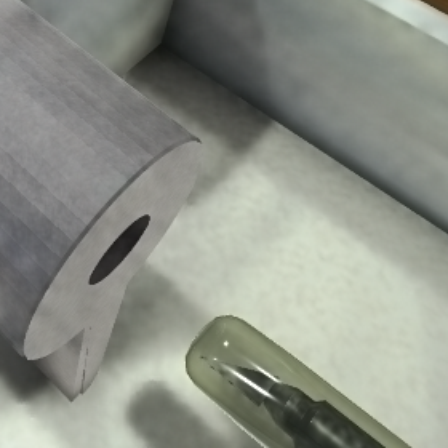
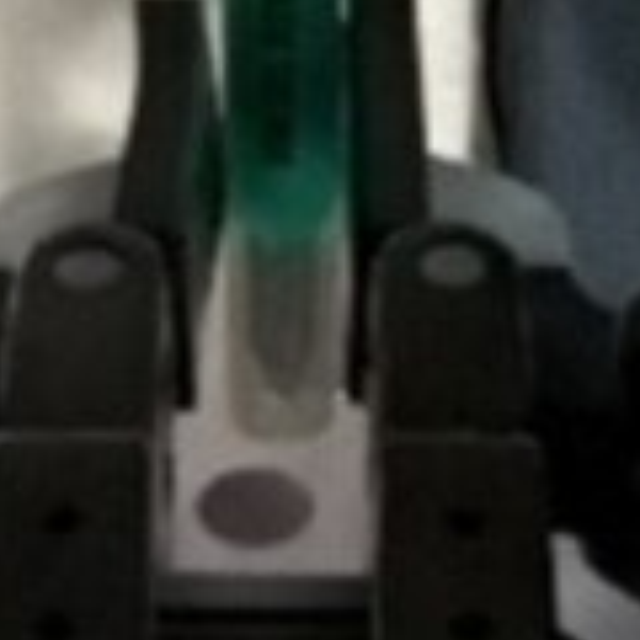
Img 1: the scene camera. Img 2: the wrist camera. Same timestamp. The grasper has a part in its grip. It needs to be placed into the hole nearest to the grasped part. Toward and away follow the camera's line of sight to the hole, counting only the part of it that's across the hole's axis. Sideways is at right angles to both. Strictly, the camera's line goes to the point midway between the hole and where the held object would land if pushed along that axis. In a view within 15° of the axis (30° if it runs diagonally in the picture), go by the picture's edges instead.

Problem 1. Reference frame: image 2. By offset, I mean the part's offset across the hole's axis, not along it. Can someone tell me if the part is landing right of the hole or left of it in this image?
It's landing right of it.

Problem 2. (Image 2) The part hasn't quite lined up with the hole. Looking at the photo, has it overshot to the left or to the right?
It has overshot to the right.

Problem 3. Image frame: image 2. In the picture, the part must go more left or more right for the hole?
More left

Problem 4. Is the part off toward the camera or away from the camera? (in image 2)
toward the camera

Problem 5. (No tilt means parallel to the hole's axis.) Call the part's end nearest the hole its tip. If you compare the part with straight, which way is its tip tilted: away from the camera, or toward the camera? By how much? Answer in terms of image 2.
Away from the camera, 8 degrees
